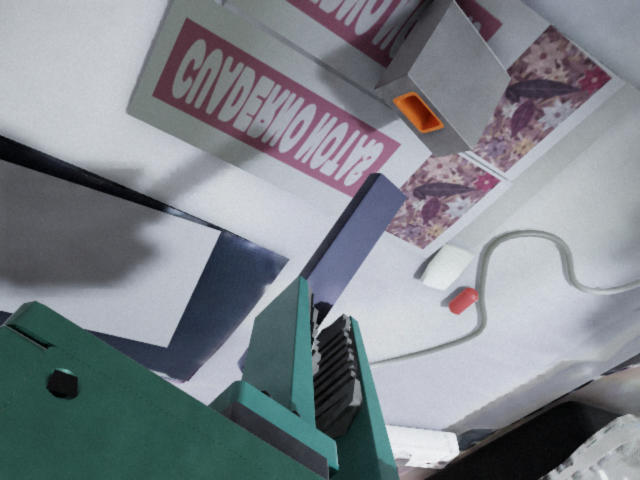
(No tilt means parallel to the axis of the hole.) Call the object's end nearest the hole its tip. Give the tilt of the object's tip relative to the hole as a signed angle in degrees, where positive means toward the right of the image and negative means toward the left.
+4°

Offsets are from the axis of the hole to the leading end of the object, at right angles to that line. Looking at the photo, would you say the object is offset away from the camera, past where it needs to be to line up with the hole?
No

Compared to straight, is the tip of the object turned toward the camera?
Yes

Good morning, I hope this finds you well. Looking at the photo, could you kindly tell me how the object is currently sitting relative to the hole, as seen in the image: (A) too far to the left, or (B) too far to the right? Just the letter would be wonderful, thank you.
B
